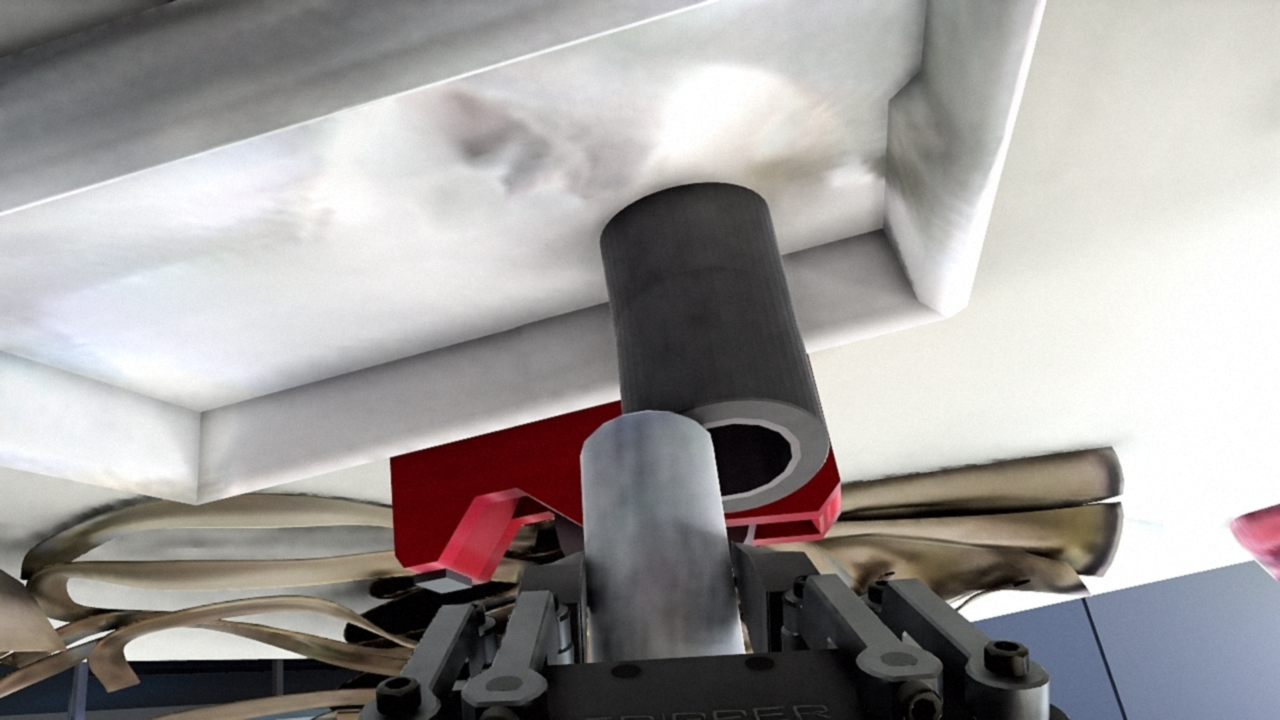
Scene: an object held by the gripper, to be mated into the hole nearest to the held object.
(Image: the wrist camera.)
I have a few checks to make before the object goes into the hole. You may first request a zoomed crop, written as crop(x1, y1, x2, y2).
crop(460, 220, 920, 680)
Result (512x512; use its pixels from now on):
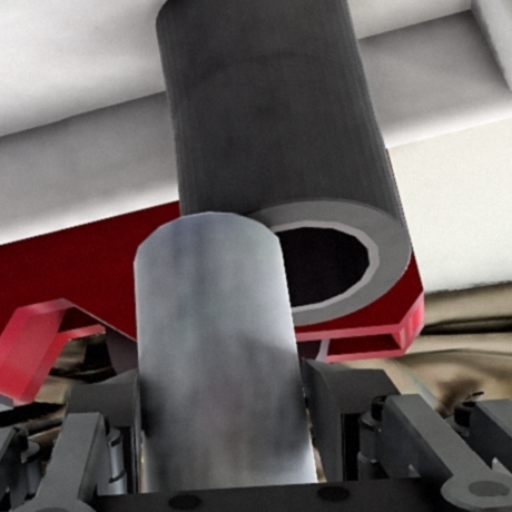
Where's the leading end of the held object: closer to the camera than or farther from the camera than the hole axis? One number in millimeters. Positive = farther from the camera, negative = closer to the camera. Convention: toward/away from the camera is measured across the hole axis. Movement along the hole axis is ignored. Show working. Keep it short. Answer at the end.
Leading end at [207, 249], hole at [298, 269]
Gap along the axis ≈ 2.3 mm
Pushed straight in, it lands at [206, 242]
Its miss has a component of 39.6 px closer to the camera
Scale that way ≈ 2.25 px/mm
Offset = 39.6 / 2.25 = 17.6 mm
Answer: -17.6
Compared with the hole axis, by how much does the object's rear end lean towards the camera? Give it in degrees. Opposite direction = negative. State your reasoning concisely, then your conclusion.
If it were straight, the object would be seen about 55° from end-on
It's seen about 57° from end-on
Its rear end leans 57 - 55 = 2° farther from the camera, so its leading end points closer to the camera
Answer: -2
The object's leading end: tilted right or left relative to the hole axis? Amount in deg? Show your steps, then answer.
Leading end at [207, 249]
50 mm back along its center line: [227, 446]
If it were straight, that would be at [228, 443]
The difference has a component of 1.5 px left
At about 4.71 px/mm, that's 1.5 / 4.71 = 0.3 mm
Its rear end leans asin(0.3 / 50) = 0° that way
Answer: 0°
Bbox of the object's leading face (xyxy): [136, 208, 277, 287]
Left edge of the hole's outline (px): [227, 279]
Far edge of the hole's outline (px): [302, 306]
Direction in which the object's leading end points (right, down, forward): [-0.08, -0.78, 0.62]
